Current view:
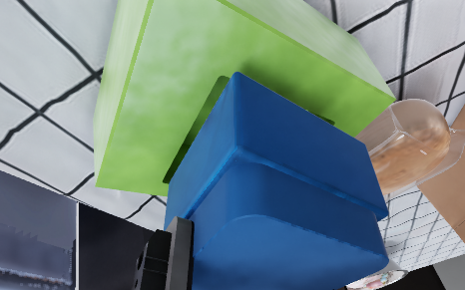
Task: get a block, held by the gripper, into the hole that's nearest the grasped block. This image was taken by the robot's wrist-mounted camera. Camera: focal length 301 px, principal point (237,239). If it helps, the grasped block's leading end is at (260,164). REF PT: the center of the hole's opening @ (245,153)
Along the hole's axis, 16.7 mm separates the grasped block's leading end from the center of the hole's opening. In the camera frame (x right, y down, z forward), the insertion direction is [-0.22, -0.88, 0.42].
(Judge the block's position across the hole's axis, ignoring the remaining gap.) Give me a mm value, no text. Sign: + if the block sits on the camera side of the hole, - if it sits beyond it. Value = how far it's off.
9.9

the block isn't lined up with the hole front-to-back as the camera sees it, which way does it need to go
back, away from the camera

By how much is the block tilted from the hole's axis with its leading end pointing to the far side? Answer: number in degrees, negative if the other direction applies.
8

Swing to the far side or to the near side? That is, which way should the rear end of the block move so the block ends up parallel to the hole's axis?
Far side

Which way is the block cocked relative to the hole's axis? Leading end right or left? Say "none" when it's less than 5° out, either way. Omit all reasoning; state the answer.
Right

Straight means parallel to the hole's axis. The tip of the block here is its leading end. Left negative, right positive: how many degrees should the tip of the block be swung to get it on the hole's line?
-10°

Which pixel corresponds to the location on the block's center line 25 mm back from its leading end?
(264,209)

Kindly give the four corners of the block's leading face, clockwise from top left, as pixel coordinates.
(235,67), (366,143), (275,219), (168,182)

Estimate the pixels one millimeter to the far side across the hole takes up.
1.3

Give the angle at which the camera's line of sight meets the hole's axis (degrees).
50

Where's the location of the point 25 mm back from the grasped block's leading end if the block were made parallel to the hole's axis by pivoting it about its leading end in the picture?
(276,211)

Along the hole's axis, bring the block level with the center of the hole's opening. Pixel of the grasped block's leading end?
(251,136)
